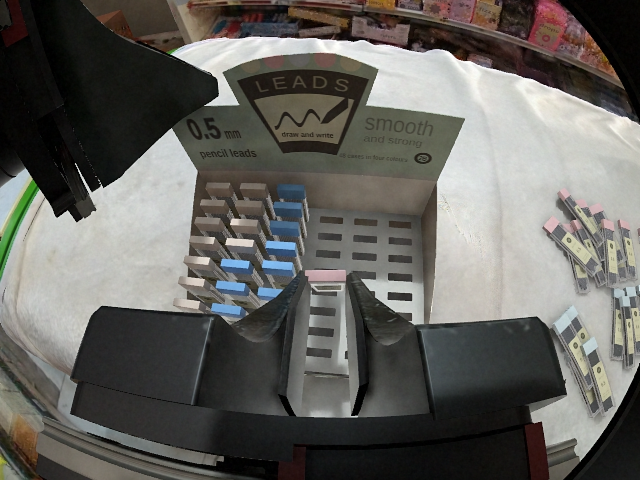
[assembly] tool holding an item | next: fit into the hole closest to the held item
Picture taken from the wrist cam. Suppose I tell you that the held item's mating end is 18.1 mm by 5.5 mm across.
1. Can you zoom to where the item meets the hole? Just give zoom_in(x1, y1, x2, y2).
zoom_in(280, 230, 380, 330)
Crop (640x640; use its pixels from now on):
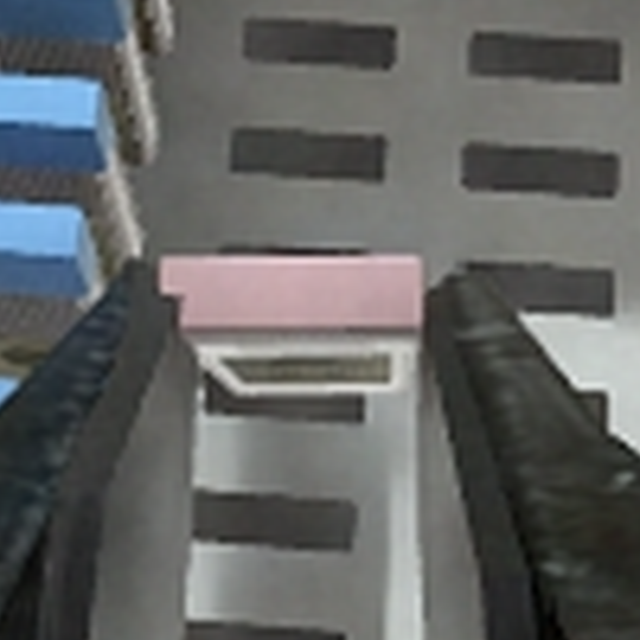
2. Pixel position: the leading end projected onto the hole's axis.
(281, 371)
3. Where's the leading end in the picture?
(321, 368)
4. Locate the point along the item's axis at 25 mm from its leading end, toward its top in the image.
(313, 349)
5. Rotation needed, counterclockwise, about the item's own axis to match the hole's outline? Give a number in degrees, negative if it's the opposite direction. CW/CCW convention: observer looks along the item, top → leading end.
-5
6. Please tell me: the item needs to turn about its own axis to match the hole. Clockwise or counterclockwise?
Clockwise
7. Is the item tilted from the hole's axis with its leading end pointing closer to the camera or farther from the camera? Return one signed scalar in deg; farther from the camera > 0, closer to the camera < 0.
13
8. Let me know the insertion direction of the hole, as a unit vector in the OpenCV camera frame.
[0.05, 0.44, 0.90]
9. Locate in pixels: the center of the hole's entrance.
(284, 394)
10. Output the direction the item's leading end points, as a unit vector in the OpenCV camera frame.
[0.06, 0.22, 0.97]
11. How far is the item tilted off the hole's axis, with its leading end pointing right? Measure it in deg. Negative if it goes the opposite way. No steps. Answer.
2
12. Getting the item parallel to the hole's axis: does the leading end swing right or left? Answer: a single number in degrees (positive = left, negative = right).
2
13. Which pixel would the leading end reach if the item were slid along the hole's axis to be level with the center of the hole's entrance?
(323, 391)
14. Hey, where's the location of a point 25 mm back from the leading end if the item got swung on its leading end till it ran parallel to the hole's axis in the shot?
(315, 287)
